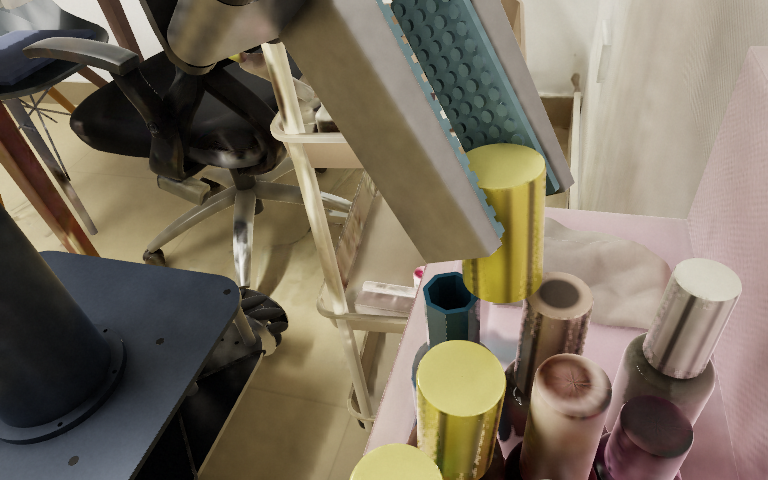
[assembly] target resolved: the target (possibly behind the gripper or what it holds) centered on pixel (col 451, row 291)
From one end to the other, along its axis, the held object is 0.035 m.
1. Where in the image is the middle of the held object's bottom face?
[502, 276]
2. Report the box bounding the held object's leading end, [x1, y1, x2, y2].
[462, 251, 542, 304]
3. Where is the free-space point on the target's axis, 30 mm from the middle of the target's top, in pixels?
[448, 208]
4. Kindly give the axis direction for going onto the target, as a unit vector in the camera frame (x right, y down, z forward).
[0.11, 0.74, 0.66]
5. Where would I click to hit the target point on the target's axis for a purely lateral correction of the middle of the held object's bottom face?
[450, 277]
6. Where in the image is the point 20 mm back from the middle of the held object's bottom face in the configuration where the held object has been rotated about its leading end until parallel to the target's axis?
[505, 219]
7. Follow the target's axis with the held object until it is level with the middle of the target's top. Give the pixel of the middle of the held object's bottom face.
[501, 291]
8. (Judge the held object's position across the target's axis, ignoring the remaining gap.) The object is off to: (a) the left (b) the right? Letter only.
b
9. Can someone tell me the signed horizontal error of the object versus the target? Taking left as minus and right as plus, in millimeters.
+13.8 mm
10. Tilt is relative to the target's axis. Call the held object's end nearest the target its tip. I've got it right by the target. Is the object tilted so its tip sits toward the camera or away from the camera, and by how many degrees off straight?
Tip toward the camera, 4°
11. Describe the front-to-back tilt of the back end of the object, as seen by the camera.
Leaning away from the camera
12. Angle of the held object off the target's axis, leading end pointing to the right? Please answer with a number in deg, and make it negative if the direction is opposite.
+3
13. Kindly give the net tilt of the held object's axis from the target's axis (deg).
5
